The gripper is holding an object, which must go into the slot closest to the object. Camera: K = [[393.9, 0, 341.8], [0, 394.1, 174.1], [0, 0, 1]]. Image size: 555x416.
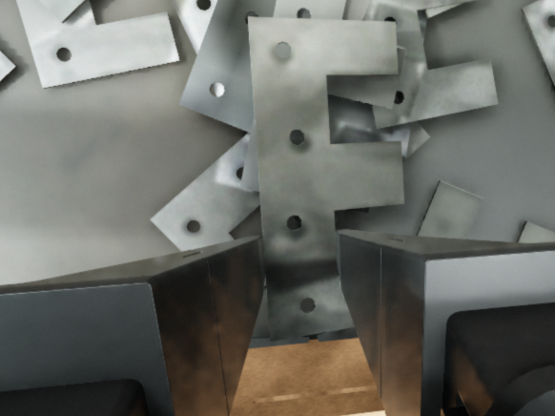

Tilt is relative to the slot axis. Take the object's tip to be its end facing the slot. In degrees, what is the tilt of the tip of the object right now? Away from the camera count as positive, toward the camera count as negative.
-2°
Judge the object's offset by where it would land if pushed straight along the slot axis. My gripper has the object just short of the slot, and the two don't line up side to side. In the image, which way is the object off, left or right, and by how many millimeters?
Right, 4.7 mm
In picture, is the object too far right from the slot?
Yes
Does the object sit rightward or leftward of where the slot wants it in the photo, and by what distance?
Rightward, 4.7 mm
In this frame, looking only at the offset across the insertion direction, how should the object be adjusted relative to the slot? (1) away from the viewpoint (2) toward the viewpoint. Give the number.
2
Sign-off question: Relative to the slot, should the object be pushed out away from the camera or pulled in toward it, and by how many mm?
In toward the camera, 6.7 mm
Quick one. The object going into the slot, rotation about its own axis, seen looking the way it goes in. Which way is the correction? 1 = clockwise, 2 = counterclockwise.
1
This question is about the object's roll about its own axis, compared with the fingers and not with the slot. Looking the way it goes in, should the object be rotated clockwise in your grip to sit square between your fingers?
Yes
